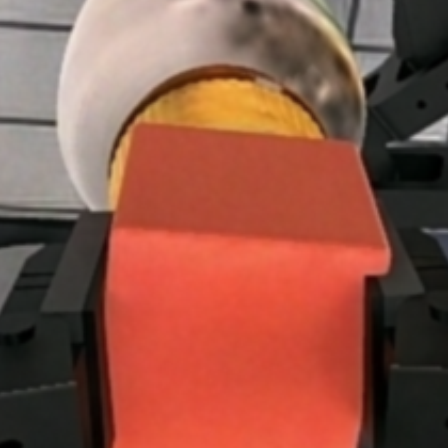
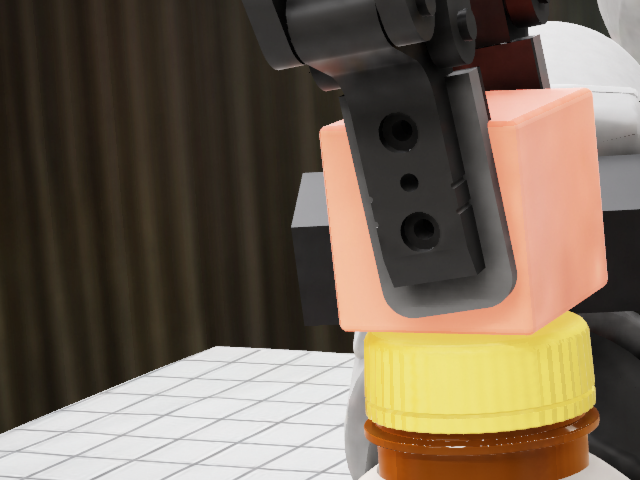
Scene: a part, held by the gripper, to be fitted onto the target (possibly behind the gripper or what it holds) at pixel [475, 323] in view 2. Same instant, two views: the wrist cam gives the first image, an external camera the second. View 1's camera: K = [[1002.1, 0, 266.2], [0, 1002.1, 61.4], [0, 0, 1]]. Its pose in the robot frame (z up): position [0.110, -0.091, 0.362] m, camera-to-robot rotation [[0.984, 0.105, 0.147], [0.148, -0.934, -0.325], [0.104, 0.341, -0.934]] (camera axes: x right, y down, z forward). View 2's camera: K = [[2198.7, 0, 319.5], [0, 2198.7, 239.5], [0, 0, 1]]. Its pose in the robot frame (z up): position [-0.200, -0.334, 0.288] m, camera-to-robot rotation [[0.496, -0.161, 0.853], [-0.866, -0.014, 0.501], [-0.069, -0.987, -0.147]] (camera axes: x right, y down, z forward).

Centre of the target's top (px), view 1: (228, 222)
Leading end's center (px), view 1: (233, 229)
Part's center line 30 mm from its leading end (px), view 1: (237, 339)
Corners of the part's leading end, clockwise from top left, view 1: (133, 118), (357, 139), (326, 332), (116, 315)
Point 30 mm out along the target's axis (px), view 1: (243, 331)
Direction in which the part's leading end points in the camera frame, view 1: [-0.05, -0.33, 0.94]
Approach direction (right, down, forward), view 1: [-0.10, -0.34, 0.93]
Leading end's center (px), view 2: (476, 308)
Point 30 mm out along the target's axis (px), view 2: (465, 148)
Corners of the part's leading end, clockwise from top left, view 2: (337, 333), (426, 283), (610, 285), (533, 337)
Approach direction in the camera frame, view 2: [0.07, 0.99, 0.15]
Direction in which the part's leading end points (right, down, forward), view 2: [0.11, 0.98, 0.19]
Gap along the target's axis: 2 mm
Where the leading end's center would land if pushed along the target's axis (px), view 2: (477, 322)
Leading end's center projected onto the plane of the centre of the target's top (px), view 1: (232, 222)
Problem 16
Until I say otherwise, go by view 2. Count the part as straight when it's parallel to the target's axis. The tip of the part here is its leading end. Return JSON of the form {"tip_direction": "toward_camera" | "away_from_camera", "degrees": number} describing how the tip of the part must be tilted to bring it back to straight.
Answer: {"tip_direction": "toward_camera", "degrees": 3}
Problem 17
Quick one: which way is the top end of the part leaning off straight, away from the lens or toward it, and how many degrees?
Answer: Toward the lens, 3°
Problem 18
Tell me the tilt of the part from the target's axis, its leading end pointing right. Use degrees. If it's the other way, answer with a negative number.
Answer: 2
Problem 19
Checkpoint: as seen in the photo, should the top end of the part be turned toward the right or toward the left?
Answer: right
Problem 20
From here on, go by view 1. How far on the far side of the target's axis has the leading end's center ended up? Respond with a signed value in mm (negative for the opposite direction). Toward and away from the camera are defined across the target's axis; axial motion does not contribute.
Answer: 0
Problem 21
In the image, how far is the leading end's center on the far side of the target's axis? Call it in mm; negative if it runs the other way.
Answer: 0
